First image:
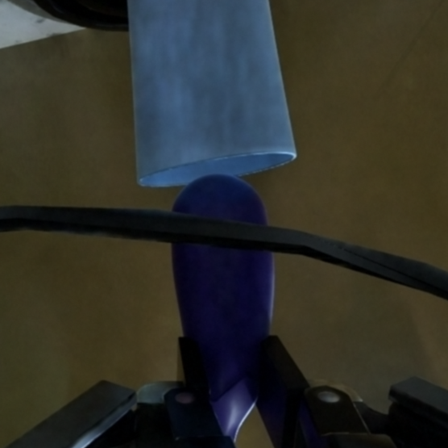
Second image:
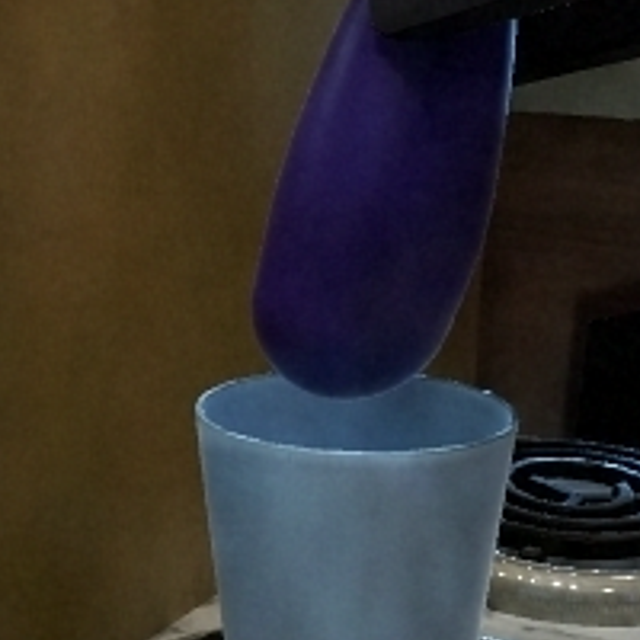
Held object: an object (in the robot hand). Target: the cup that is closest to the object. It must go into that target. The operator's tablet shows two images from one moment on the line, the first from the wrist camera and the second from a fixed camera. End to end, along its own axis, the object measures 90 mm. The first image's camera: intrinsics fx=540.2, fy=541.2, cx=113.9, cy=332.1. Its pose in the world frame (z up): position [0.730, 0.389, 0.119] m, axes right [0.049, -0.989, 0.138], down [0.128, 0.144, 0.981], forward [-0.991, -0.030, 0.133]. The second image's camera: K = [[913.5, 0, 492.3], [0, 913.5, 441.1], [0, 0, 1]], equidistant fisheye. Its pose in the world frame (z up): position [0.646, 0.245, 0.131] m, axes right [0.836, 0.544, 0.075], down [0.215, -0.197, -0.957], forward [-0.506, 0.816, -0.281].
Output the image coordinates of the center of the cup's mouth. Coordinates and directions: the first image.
(214, 171)
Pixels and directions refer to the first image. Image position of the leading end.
(213, 175)
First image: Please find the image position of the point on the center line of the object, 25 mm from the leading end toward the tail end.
(219, 252)
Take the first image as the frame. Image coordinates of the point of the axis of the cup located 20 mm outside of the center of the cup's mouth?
(221, 236)
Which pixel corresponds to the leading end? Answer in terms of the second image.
(326, 394)
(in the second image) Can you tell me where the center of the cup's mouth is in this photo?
(357, 404)
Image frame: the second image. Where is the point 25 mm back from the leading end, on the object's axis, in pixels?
(366, 235)
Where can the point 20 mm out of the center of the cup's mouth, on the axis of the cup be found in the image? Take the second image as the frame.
(363, 270)
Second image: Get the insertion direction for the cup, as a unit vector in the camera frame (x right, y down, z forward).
[-0.08, 0.96, 0.28]
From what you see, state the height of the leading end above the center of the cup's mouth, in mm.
1 mm
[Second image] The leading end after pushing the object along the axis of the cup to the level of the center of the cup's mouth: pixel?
(326, 398)
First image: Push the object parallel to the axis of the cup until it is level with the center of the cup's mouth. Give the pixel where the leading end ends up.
(212, 173)
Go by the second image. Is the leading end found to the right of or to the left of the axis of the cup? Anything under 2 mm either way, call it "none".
Left
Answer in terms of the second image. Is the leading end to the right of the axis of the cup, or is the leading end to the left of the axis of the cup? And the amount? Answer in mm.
Left, 5 mm
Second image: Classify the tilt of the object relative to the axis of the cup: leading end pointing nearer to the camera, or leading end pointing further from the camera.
Further
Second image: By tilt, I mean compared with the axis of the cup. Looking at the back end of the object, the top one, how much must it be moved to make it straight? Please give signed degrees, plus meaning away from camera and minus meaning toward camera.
+4°
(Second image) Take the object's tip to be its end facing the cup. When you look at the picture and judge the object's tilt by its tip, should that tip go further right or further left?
The tip should go further right.
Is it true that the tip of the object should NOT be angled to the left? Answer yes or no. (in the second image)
yes
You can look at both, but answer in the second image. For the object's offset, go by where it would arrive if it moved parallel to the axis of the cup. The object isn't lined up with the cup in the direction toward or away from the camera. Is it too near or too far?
Too far
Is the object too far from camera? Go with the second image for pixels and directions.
Yes
